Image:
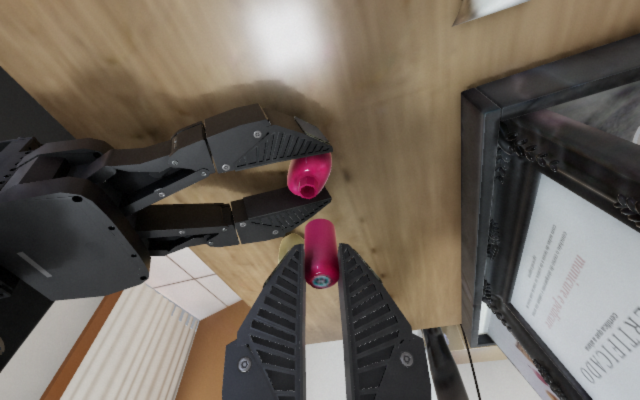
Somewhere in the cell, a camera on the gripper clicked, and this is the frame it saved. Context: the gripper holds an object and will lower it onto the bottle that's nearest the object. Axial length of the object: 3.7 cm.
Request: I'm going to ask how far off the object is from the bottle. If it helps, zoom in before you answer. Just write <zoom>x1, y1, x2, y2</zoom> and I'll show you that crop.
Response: <zoom>240, 160, 390, 310</zoom>
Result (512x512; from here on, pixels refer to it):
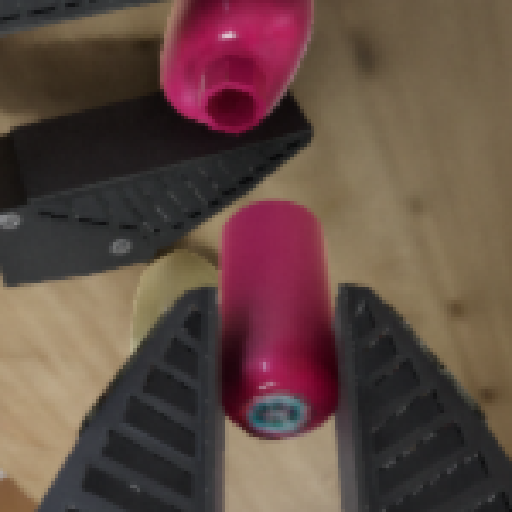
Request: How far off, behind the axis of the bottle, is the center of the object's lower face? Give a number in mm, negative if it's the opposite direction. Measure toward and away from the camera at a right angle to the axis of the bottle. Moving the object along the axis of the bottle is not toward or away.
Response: 1.2
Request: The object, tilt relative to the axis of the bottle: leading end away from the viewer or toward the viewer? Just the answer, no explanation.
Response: Away
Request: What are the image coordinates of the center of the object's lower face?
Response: (272, 237)
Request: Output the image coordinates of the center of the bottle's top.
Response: (231, 108)
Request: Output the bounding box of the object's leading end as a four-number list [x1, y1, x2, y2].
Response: [220, 197, 324, 275]
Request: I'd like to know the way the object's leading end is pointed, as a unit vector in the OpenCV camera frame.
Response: [-0.03, -0.58, 0.81]
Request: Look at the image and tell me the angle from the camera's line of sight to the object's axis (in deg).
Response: 42.0°
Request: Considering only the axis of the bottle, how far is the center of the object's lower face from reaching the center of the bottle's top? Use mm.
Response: 33.0 mm
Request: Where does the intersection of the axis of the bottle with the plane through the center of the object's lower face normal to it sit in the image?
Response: (227, 232)
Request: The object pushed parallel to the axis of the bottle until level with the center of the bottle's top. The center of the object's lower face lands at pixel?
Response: (271, 113)
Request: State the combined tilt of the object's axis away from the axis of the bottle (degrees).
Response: 6.4°
